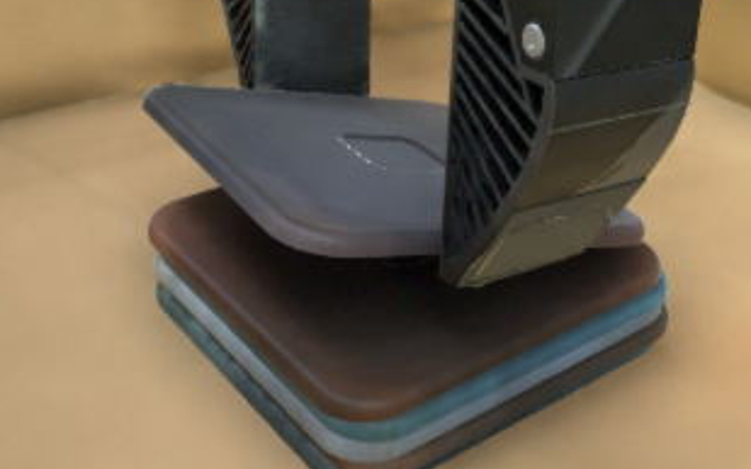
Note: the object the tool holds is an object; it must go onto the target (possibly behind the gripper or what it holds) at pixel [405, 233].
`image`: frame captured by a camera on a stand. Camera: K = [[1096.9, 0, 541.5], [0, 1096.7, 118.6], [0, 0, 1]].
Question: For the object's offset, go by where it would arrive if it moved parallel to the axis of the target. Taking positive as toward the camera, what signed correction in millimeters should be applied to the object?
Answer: +4 mm
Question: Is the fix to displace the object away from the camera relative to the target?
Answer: No
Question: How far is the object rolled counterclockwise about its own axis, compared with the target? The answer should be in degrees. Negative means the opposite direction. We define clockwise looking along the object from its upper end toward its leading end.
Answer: -7
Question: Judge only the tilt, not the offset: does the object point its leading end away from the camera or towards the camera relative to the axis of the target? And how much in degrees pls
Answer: 11 degrees towards
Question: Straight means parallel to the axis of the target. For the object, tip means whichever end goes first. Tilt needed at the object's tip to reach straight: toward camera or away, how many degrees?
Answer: Away, 11°
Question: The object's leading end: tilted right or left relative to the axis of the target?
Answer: Left
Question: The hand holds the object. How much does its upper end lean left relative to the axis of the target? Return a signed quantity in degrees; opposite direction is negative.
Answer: -11
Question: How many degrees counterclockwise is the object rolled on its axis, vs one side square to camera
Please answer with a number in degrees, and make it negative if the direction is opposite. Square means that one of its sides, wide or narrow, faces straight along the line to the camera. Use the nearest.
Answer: 34
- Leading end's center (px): (391,168)
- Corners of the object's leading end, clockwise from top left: (128,94), (449,113), (664,244), (295,260)
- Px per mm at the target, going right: 5.3
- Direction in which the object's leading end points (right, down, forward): [-0.24, 0.94, 0.23]
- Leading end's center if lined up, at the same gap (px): (406,178)
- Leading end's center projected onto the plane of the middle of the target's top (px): (390,222)
